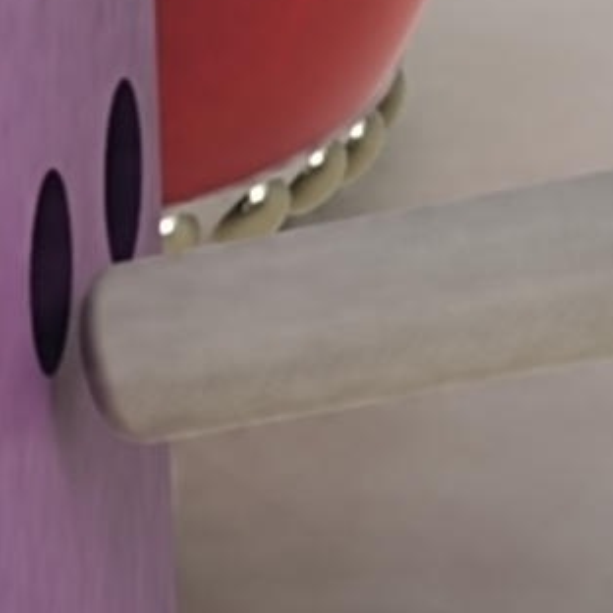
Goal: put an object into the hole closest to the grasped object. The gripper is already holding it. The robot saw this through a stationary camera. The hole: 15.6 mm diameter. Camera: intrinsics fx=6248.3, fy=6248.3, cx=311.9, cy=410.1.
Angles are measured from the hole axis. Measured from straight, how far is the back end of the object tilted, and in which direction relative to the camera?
6.3°, toward the camera
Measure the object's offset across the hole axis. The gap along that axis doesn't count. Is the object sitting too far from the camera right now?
Yes
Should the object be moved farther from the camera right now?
No
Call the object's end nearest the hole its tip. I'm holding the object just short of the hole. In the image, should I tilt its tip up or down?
Up
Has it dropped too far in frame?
Yes
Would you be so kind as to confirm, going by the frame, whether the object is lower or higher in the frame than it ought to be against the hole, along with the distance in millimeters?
Lower, 6.4 mm
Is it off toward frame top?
No
